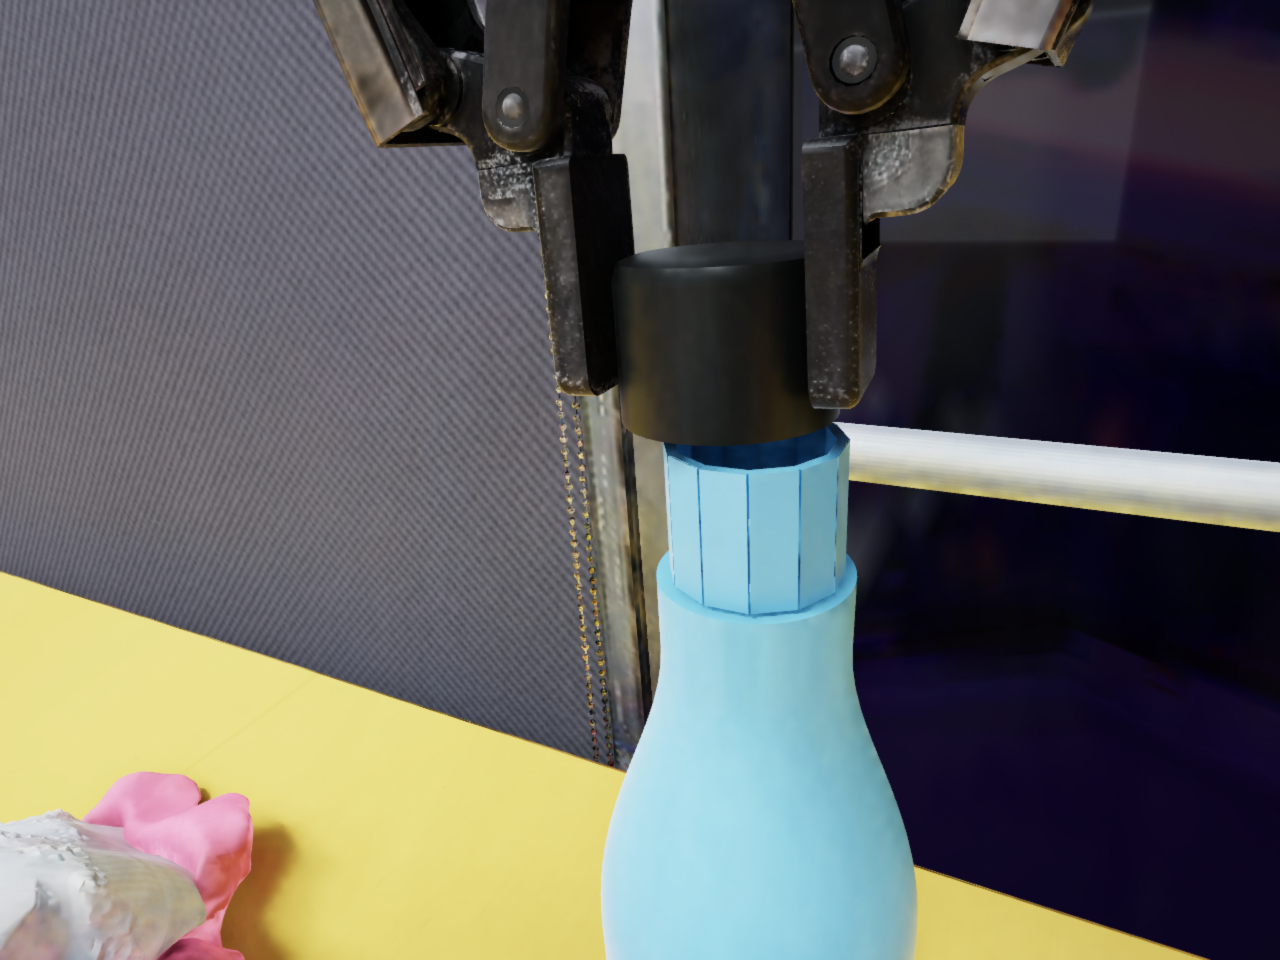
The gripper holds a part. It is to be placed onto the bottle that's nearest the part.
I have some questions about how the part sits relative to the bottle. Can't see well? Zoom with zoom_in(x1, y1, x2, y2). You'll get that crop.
zoom_in(550, 110, 970, 530)
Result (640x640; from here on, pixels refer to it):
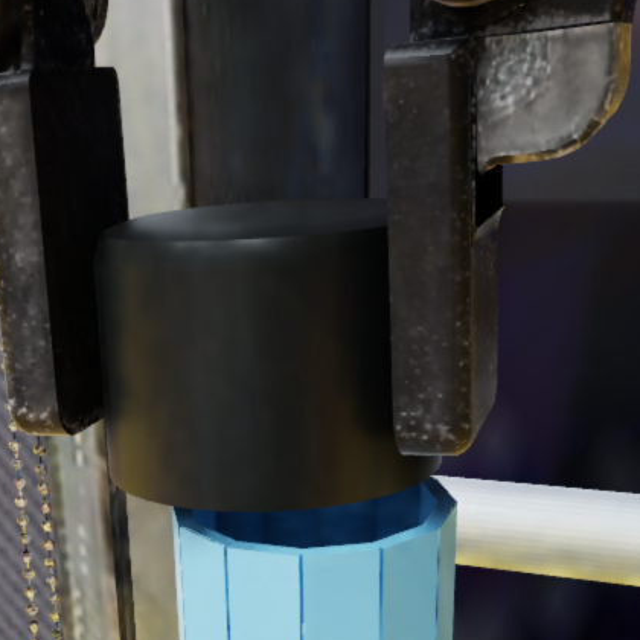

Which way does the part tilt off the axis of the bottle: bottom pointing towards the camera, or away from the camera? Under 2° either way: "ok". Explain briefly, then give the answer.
If it were straight, the part would be seen about 71° from end-on
It's seen about 75° from end-on
Its upper end leans 75 - 71 = 4° away from the camera, so its bottom points towards the camera
Answer: Towards

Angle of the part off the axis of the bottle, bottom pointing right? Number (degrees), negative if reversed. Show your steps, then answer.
Bottom at (273, 463)
20 mm back along its center line: (266, 286)
If it were straight, that would be at (268, 287)
The difference has a component of 2.8 px left
At about 9.24 px/mm, that's 2.8 / 9.24 = 0.3 mm
Its upper end leans asin(0.3 / 20) = 1° that way, so its bottom points right
Answer: 1

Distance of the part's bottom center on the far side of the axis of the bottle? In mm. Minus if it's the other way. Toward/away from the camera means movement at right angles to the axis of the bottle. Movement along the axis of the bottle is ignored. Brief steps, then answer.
Bottom at (273, 463), bottle at (311, 500)
Gap along the axis ≈ 3.6 mm
Pushed straight on, it lands at (273, 493)
Its miss has a component of 8.3 px away from the camera
Scale that way ≈ 3.01 px/mm
Offset = 8.3 / 3.01 = 2.8 mm
Answer: 2.8

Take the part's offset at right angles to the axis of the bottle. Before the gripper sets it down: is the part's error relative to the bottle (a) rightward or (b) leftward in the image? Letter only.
b

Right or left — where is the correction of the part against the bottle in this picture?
Right

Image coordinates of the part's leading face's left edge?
(111, 470)

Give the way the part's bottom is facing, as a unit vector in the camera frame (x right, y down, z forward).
[0.07, 0.94, 0.33]

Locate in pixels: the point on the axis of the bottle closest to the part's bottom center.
(311, 470)
